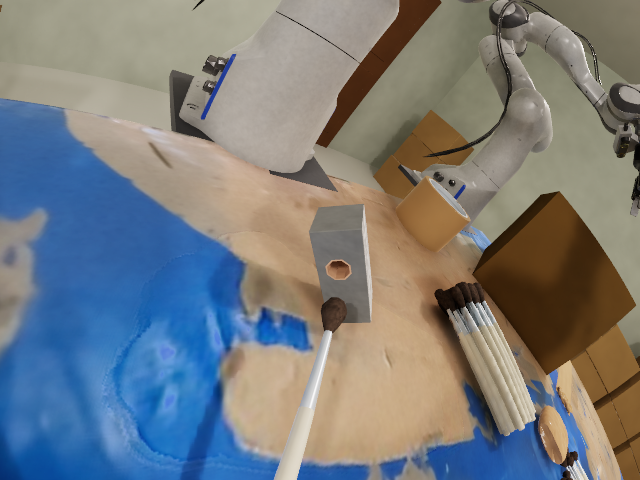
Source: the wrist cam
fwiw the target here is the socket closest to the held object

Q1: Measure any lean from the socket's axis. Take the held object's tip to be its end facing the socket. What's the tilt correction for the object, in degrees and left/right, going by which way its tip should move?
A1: 3° left
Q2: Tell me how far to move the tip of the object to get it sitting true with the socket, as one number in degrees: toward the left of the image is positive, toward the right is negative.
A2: 3°
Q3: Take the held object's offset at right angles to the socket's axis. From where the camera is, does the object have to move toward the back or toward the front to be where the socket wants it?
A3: back
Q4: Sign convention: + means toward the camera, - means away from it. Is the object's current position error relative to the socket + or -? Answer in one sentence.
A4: The error is +.
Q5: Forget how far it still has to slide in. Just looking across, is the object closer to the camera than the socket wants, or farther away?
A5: closer
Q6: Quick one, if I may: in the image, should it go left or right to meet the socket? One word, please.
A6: left
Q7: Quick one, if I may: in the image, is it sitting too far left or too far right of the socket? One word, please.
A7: right
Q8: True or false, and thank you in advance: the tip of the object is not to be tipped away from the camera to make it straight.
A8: False
